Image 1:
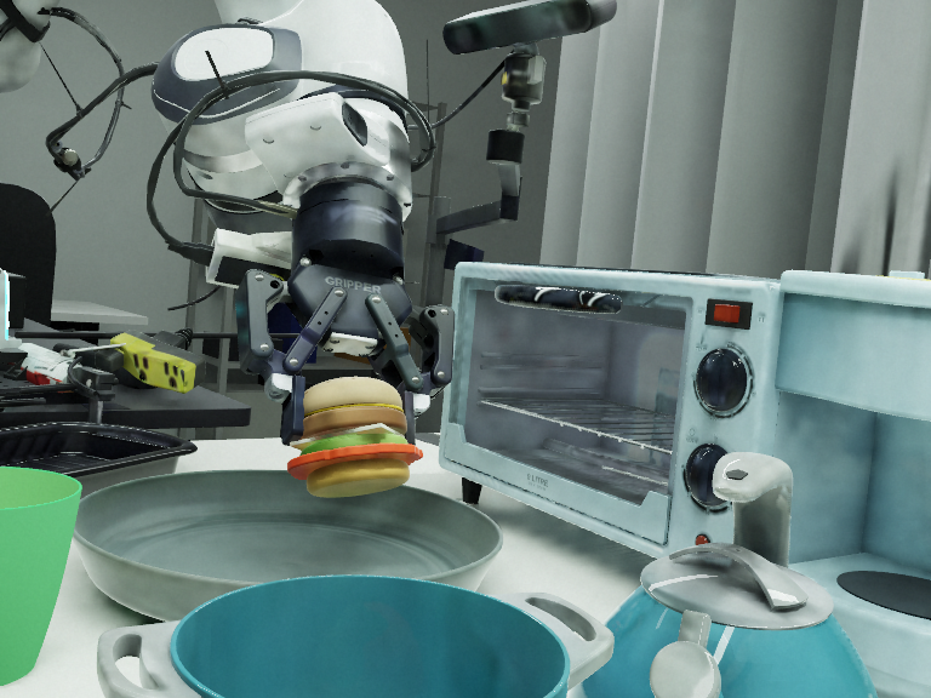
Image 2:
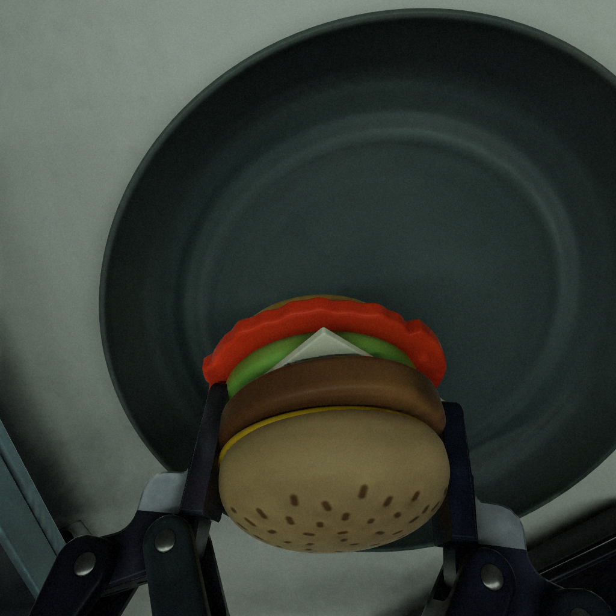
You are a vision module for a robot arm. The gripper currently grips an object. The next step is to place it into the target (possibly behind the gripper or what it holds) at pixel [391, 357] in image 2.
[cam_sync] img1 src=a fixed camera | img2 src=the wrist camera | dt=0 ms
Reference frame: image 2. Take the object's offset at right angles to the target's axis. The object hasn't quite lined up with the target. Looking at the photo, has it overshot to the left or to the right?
It has overshot to the left.

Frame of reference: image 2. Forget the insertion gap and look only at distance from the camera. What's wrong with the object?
Too close to the camera.

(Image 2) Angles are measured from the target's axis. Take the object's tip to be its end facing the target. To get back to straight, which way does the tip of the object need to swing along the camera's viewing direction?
Away from the camera
